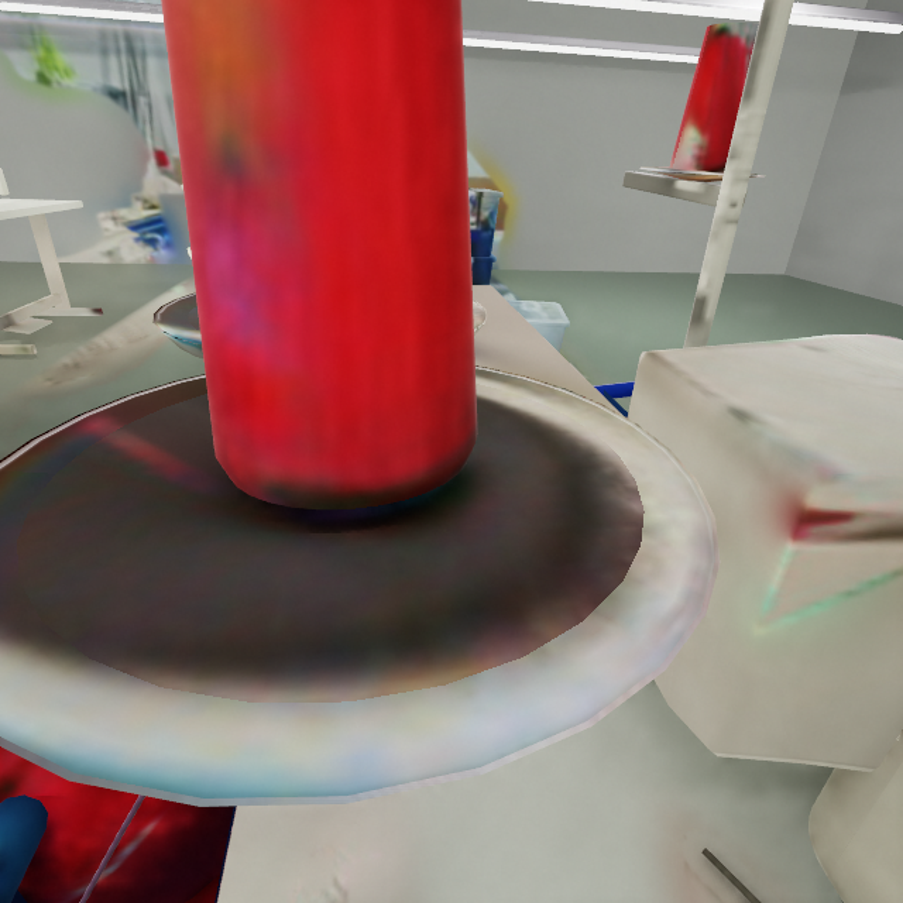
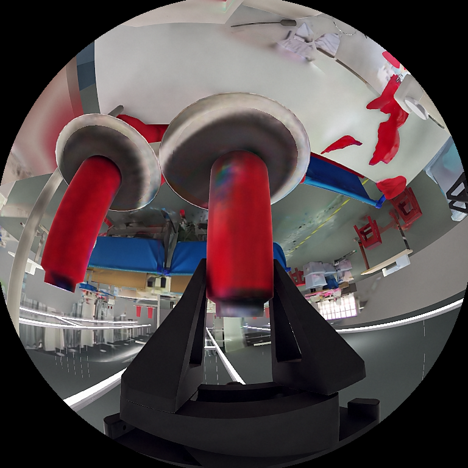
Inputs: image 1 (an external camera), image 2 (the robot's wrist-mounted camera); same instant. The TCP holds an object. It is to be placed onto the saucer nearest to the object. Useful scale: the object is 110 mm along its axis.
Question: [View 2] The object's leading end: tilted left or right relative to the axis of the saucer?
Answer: right

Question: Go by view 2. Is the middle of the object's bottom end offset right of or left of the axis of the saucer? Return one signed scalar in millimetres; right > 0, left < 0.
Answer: 2.3

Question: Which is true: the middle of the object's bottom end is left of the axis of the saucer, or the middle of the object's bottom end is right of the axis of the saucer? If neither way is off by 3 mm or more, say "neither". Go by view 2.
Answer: neither

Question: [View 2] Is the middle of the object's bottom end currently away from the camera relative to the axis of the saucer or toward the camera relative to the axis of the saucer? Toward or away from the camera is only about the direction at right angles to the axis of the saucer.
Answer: away

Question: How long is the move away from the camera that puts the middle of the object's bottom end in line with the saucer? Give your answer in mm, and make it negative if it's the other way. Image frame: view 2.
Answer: -1.5

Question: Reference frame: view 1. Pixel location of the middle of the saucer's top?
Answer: (356, 464)

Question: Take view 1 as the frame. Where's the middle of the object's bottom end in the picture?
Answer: (352, 451)

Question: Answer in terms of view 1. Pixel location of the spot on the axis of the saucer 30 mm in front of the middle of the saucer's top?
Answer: (349, 311)

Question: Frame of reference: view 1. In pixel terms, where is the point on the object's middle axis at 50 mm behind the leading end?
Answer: (329, 151)

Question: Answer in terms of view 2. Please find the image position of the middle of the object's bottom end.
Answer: (239, 171)

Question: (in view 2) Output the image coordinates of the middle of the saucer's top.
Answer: (236, 167)

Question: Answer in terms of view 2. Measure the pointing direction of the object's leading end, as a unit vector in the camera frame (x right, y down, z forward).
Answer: [0.01, -0.88, 0.48]

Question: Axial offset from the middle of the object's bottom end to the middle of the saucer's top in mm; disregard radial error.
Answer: 4.3 mm

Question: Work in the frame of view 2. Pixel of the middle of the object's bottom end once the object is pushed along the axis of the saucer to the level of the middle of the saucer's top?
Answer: (238, 168)

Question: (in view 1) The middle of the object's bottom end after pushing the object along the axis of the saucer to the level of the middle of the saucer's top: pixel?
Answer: (353, 470)

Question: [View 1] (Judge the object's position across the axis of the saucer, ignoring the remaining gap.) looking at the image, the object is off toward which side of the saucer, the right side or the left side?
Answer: the left side

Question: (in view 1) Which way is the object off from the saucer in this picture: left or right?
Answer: left
